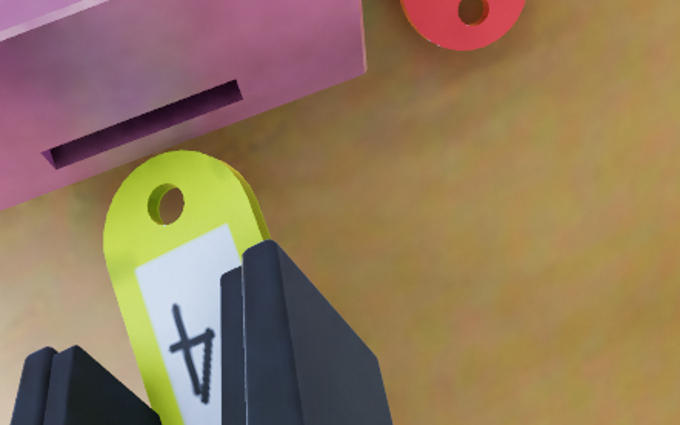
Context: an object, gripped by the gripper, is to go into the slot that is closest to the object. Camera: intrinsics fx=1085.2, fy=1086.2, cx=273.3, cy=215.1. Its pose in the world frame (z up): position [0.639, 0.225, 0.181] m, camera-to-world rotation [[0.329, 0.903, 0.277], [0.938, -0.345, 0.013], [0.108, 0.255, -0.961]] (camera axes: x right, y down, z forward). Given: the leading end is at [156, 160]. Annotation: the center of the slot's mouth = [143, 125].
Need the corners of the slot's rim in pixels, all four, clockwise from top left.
[40, 152], [236, 78], [243, 99], [56, 169]
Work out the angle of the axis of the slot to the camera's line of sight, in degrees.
64.9
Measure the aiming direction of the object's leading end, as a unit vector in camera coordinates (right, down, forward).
[-0.33, -0.90, 0.29]
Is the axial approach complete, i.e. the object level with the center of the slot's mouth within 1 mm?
Yes
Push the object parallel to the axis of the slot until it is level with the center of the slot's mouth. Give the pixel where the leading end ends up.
[155, 160]
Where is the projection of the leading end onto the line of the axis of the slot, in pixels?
[144, 125]
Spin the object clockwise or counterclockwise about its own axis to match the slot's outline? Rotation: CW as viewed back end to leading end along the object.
Clockwise
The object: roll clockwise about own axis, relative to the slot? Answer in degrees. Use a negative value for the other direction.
-19.2
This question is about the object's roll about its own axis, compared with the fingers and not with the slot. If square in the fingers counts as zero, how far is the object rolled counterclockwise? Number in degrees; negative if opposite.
-0.4
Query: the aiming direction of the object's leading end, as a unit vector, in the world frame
[-0.84, 0.00, -0.54]
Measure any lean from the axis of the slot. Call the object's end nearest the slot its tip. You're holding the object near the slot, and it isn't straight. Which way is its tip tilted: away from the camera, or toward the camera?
toward
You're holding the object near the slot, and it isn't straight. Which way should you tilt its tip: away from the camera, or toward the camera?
away
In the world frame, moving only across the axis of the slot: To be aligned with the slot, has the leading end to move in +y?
Yes
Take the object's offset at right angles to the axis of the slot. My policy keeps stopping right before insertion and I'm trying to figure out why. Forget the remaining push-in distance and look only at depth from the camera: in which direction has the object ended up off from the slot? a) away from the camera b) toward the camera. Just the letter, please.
a
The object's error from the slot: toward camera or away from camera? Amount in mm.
Away from camera, 11.0 mm.
